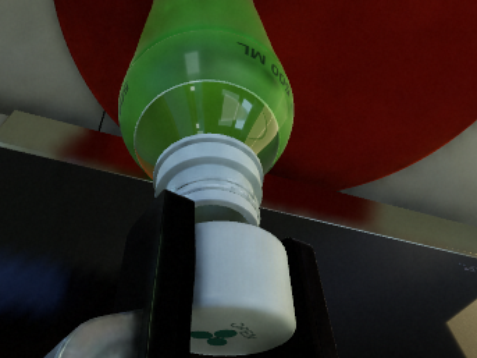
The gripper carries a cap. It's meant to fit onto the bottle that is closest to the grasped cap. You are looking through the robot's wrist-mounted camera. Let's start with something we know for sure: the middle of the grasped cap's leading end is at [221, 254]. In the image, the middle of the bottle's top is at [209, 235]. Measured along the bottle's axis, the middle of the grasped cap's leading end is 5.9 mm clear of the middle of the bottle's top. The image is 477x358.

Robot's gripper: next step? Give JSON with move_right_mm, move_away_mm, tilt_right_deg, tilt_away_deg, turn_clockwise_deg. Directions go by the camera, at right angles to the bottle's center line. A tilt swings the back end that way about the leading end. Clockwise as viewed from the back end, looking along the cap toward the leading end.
{"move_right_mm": -2.6, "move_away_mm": 0.2, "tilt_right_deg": 3, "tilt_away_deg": -9, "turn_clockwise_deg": 0}
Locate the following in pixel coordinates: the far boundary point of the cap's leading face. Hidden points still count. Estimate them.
[222, 282]
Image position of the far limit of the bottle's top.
[211, 267]
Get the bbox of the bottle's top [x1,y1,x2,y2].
[159, 198, 259, 266]
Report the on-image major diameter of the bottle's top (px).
100
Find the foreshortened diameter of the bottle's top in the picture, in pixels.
68
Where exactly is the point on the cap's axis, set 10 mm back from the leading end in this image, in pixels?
[221, 297]
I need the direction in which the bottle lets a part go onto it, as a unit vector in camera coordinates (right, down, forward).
[-0.02, -0.54, 0.84]
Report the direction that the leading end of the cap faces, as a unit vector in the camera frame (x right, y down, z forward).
[0.02, -0.67, 0.74]
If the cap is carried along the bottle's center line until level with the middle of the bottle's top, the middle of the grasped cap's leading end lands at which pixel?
[220, 234]
